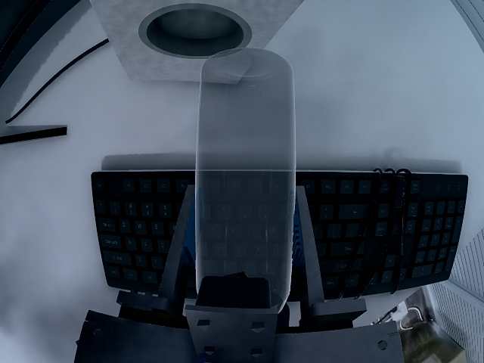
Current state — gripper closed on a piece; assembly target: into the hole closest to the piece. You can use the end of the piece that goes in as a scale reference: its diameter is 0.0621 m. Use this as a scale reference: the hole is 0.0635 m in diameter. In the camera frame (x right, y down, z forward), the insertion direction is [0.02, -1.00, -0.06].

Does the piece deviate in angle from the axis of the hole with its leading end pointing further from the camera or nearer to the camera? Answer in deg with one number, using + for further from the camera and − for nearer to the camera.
3
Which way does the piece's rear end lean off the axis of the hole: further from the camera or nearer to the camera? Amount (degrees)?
Nearer, 3°
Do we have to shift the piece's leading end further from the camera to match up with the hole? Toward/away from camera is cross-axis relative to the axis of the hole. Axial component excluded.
No
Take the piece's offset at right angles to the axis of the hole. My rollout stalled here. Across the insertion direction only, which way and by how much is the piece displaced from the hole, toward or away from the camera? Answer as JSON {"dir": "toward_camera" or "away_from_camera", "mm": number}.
{"dir": "away_from_camera", "mm": 12.1}
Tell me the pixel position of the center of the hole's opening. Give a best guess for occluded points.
(194, 36)
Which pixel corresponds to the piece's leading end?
(247, 66)
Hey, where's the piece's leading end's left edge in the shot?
(204, 65)
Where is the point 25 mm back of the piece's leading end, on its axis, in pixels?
(246, 100)
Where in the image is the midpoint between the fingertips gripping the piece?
(245, 197)
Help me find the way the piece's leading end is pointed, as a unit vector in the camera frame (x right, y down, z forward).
[0.02, -1.00, -0.01]
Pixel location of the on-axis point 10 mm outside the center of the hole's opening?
(193, 49)
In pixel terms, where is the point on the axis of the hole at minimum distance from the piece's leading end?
(192, 57)
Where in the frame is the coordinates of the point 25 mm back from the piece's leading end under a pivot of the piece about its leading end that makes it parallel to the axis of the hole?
(246, 101)
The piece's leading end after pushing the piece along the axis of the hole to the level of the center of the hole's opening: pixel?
(247, 46)
